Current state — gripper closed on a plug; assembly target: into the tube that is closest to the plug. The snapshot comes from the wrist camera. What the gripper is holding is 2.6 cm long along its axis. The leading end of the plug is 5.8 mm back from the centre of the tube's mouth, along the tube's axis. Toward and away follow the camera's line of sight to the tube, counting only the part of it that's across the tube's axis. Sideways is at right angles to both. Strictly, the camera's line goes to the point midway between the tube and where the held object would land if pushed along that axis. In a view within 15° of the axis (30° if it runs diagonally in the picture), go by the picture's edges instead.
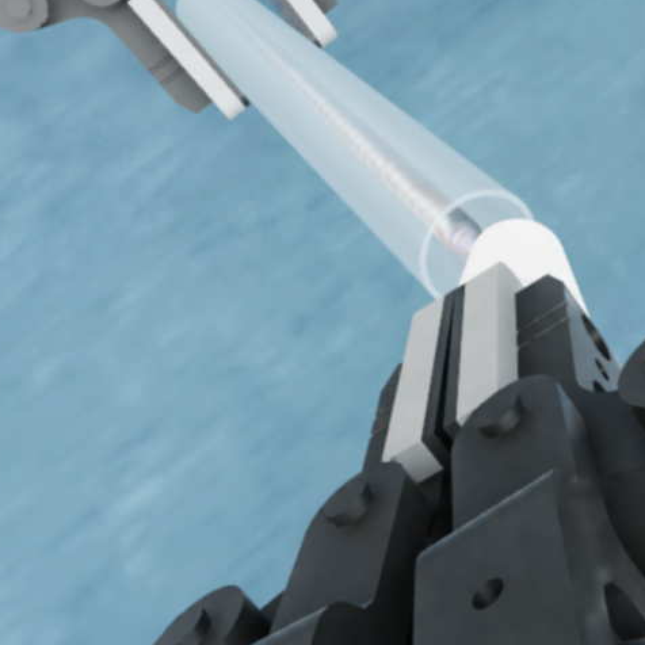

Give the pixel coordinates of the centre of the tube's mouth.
x=481, y=251
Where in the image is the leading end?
x=517, y=260
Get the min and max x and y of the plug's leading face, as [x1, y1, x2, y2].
[469, 216, 565, 303]
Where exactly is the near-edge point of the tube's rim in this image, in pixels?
x=443, y=219
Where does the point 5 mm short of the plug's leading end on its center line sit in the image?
x=517, y=275
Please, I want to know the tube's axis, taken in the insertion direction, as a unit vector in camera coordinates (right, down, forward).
[-0.46, -0.30, 0.83]
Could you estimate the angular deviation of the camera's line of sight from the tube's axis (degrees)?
35.2
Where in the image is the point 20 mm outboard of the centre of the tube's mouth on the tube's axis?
x=540, y=303
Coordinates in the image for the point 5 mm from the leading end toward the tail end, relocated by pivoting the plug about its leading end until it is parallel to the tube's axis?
x=532, y=273
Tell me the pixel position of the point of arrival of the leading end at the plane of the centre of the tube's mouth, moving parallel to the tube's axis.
x=501, y=247
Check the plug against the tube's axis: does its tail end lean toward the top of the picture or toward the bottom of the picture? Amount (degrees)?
19.7 deg down
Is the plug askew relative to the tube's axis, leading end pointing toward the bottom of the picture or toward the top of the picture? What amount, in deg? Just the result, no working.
19.7 deg up
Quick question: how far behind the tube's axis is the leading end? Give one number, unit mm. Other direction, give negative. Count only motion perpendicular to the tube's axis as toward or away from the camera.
+2.5
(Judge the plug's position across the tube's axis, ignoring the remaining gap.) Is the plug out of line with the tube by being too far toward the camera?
No
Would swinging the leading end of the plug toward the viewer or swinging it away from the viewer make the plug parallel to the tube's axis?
Toward
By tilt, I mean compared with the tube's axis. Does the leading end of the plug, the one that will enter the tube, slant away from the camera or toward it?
away
